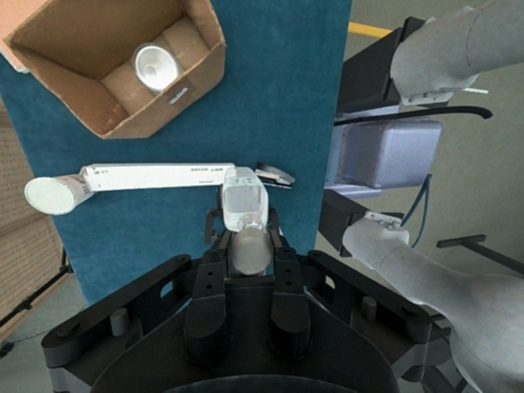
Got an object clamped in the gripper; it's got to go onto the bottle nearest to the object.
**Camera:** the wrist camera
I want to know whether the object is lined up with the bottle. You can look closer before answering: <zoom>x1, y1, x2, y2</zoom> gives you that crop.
<zoom>210, 190, 310, 290</zoom>
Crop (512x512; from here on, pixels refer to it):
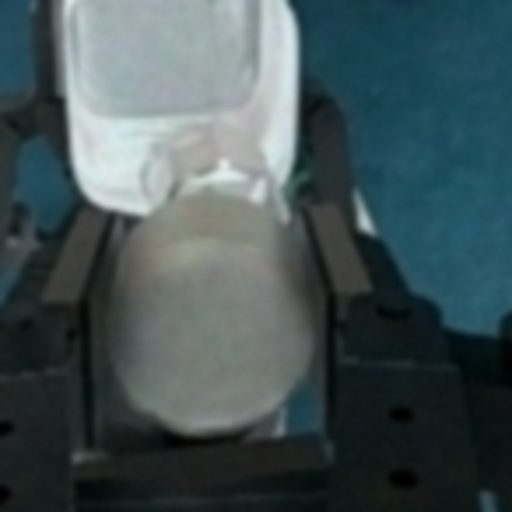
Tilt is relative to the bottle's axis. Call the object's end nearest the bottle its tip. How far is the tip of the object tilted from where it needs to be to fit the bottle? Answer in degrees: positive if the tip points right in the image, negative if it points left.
+5°
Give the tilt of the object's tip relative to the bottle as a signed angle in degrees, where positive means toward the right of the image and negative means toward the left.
+5°
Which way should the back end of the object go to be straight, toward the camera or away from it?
Away from the camera, by 12°.
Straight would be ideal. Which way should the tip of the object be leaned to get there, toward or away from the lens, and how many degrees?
Toward the lens, 12°
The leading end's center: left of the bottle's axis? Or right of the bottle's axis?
Left
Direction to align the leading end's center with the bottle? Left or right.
Right
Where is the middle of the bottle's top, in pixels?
(223, 223)
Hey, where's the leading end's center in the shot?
(210, 281)
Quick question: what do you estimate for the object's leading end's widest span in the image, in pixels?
191 px
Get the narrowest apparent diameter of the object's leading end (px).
177 px
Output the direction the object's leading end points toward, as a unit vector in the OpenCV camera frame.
[-0.06, -0.16, 0.99]
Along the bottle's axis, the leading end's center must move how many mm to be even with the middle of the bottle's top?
18.6 mm
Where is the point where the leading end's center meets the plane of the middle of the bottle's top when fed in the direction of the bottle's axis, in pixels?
(198, 223)
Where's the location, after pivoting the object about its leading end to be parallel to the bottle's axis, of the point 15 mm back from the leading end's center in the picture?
(222, 338)
